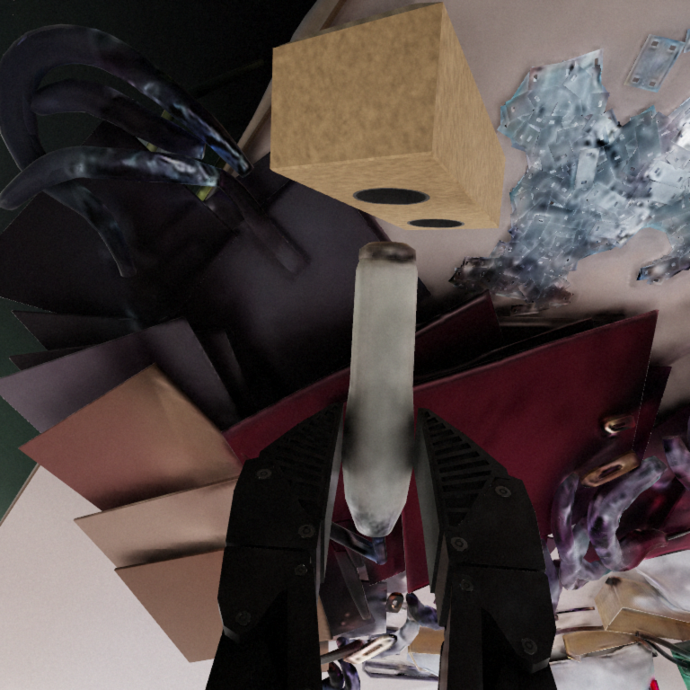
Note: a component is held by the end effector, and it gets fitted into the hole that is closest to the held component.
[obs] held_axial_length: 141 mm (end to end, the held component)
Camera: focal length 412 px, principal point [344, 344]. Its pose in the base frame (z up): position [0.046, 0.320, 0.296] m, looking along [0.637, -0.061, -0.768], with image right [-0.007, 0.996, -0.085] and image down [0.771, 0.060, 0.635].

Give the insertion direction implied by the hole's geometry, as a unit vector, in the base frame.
[-0.85, 0.00, -0.53]
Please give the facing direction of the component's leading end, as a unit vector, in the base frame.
[-0.84, -0.01, -0.54]
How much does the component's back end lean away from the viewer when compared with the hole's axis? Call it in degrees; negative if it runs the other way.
-1
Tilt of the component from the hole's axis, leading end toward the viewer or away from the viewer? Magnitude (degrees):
away, 1°
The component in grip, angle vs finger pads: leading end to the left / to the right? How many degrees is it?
0°
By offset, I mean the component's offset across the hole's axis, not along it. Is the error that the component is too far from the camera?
No
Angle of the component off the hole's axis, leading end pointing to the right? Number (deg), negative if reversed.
-1
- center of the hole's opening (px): [390, 197]
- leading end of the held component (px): [388, 244]
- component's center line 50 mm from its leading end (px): [381, 365]
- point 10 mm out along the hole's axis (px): [389, 222]
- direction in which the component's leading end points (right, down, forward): [0.04, -0.99, -0.12]
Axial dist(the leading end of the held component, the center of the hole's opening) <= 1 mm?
no
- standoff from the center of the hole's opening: 20 mm
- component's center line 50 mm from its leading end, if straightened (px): [380, 364]
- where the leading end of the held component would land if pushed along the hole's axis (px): [391, 193]
